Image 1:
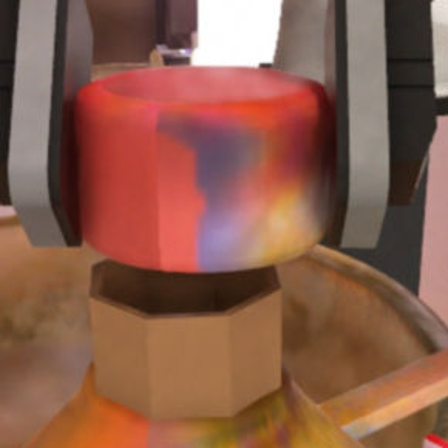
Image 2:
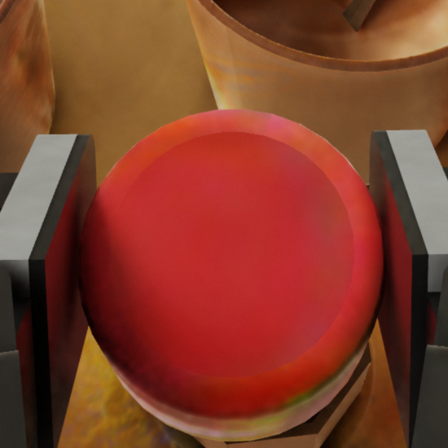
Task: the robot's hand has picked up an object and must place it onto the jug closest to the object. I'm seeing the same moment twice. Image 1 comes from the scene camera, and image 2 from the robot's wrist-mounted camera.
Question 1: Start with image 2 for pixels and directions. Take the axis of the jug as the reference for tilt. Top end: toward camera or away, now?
toward
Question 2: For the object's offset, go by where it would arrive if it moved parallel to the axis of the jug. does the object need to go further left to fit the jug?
no
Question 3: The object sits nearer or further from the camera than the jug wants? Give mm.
Further, 2.3 mm.
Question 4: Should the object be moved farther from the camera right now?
No
